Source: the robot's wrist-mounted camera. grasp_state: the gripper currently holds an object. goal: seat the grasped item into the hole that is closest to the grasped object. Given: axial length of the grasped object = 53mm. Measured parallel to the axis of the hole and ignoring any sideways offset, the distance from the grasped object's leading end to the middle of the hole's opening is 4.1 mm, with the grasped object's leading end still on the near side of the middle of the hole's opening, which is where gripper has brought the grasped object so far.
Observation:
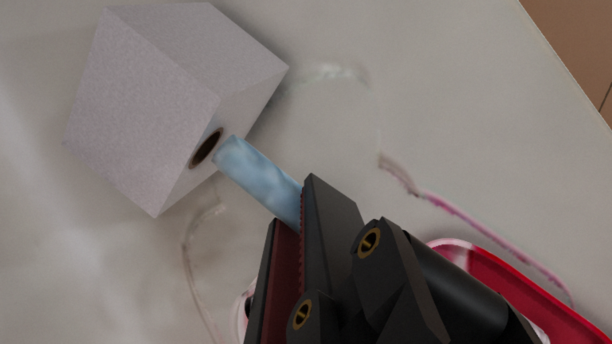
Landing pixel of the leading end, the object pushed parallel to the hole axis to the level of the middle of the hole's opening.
(213, 140)
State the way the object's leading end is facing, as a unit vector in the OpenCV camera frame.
[-0.78, -0.63, -0.01]
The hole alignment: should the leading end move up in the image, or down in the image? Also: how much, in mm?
down, 4.1 mm
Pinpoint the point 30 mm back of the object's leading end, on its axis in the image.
(281, 195)
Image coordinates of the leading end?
(221, 147)
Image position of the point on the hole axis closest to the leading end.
(214, 155)
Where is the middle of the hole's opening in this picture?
(206, 148)
